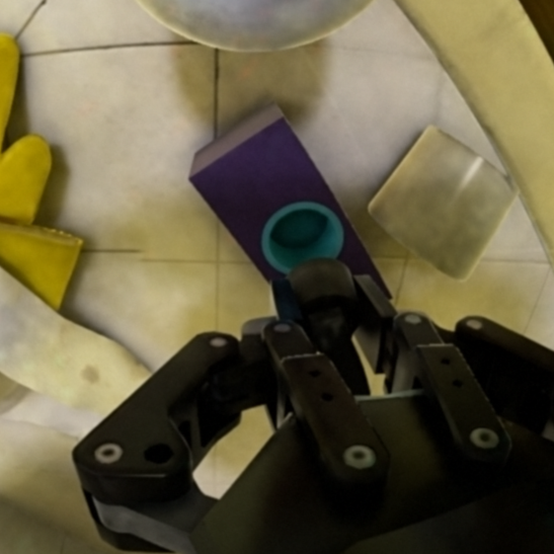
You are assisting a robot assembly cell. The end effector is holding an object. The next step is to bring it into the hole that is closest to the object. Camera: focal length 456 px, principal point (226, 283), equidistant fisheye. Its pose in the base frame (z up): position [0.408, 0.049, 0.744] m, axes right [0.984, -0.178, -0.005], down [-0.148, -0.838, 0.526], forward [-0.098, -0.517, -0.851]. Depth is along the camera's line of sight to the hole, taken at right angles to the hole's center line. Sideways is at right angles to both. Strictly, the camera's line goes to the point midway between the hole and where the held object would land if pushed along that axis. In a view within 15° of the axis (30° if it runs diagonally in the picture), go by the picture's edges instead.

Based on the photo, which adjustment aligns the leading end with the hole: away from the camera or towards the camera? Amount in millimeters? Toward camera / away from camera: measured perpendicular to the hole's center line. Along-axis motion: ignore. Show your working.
Leading end at (317, 283), hole at (303, 240)
Gap along the axis ≈ 28.1 mm
Pushed straight in, it lands at (306, 250)
Its miss has a component of 10.1 px away from the camera
Scale that way ≈ 2.03 px/mm
Offset = 10.1 / 2.03 = 5.0 mm
=> Towards, 5.0 mm
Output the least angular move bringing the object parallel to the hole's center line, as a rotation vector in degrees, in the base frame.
[-9, -1, 0]
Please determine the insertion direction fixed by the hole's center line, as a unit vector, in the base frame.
[0.00, 0.00, -1.00]
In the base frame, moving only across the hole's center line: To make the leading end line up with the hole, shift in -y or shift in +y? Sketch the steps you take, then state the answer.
Move right ≈ -0.2 mm, along [0.98, 0.18, 0.00]
Move away from the camera ≈ -5.0 mm, along [0.18, -0.98, 0.00]
y: -0.2 × 0.18 + -5.0 × -0.98 = 4.9 mm
=> +y
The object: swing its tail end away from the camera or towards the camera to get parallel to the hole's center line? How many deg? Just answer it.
Towards, 9 degrees
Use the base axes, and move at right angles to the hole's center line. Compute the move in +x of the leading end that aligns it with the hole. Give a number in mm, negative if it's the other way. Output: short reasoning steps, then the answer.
Move right ≈ -0.2 mm, along [0.98, 0.18, 0.00]
Move away from the camera ≈ -5.0 mm, along [0.18, -0.98, 0.00]
x: -0.2 × 0.98 + -5.0 × 0.18 = -1.1 mm
=> -1.1
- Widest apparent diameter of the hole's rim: 68 px
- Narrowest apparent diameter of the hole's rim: 60 px
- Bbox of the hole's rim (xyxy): [269, 208, 336, 270]
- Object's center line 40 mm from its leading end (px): (338, 364)
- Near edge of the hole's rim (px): (293, 210)
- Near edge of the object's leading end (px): (308, 257)
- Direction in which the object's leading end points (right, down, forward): [-0.03, -0.65, 0.76]
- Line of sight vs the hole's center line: 28 degrees
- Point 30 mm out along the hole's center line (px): (314, 276)
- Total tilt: 9 degrees
